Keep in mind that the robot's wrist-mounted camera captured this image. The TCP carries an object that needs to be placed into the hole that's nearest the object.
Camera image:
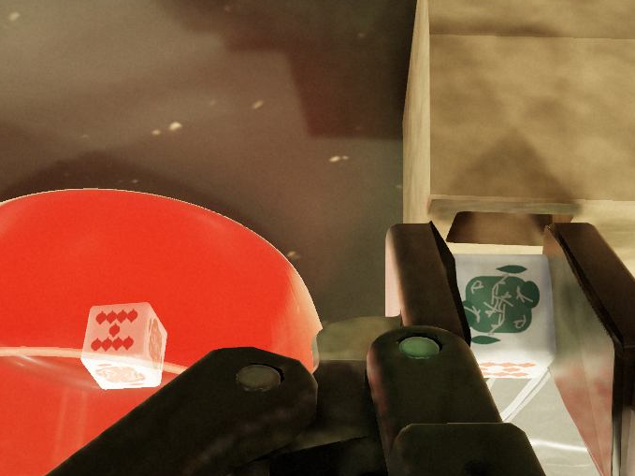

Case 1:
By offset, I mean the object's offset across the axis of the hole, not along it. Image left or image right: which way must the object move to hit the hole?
Image right
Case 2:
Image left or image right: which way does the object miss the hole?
Image left
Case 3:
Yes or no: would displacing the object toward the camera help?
No
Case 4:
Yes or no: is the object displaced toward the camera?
Yes
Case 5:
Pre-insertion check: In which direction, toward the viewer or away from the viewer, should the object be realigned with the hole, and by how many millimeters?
Away from the viewer, 2.6 mm
